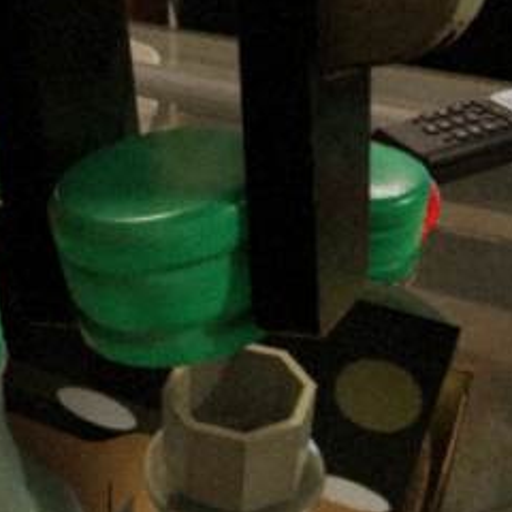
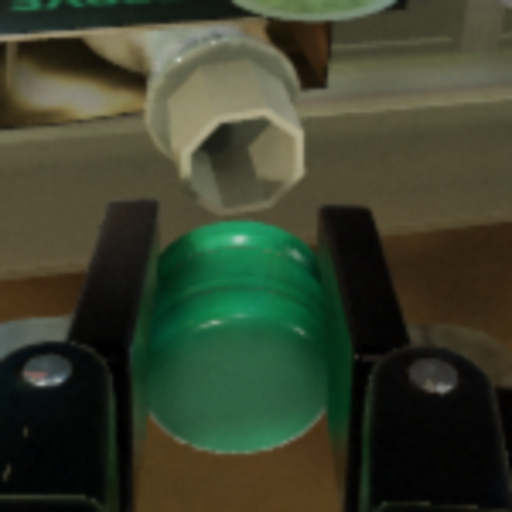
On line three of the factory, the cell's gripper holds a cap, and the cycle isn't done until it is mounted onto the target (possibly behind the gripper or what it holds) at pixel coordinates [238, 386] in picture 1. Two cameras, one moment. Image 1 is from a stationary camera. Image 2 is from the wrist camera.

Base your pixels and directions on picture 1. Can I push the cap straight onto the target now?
No. Swing the cap's rear end 12° right and 4° toward the camera, pivoting on its leading end. Move the cap 7 mm right and 6 mm away from the camera. Then push it straight on.
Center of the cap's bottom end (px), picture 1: (186, 305)
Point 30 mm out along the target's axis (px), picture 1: (251, 184)
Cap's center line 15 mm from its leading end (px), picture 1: (160, 188)
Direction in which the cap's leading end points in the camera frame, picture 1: [0.21, 0.80, 0.56]
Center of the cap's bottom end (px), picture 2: (236, 288)
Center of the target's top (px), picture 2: (243, 163)
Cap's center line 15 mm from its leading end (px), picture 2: (236, 377)
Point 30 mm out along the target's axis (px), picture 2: (293, 311)
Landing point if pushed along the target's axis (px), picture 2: (213, 207)
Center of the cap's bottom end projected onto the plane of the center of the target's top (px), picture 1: (185, 413)

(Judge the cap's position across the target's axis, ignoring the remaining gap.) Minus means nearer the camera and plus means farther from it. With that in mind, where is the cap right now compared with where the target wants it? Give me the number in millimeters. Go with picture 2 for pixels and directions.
+6 mm

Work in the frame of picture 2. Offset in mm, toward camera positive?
-6 mm
